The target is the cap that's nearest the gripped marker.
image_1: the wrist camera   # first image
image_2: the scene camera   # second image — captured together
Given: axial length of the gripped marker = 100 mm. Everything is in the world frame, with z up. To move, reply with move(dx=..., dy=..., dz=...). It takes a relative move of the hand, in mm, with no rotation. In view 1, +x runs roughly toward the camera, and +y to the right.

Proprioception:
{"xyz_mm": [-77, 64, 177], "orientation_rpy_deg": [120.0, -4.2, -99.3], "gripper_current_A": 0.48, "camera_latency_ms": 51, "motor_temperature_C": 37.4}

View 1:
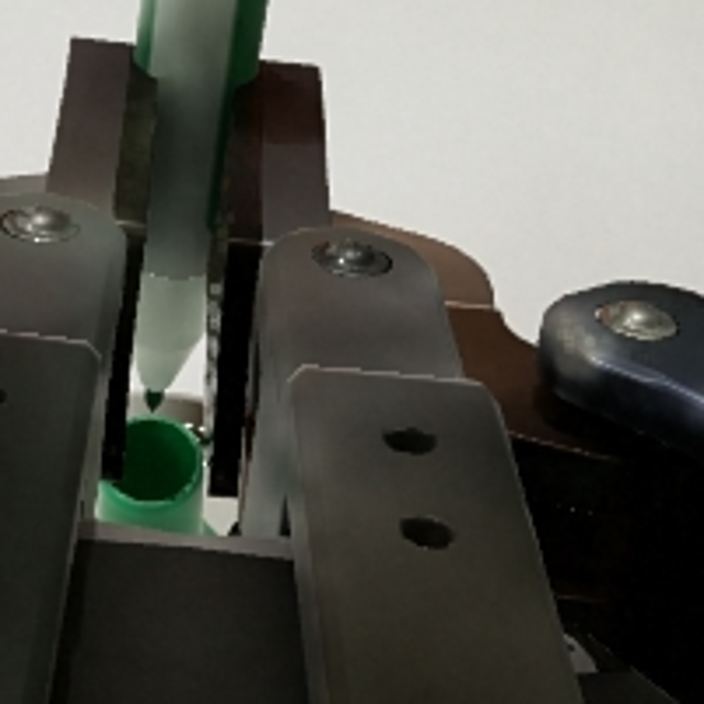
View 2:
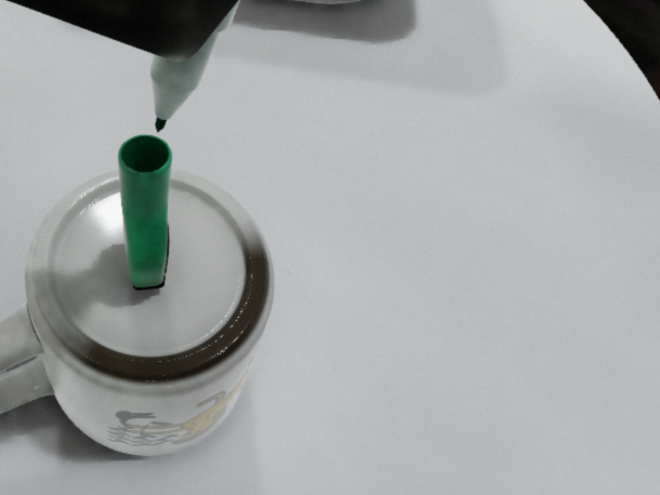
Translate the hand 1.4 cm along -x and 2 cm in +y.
move(dx=-14, dy=20, dz=0)
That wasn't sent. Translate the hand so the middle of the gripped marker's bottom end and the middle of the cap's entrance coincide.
move(dx=2, dy=0, dz=-5)
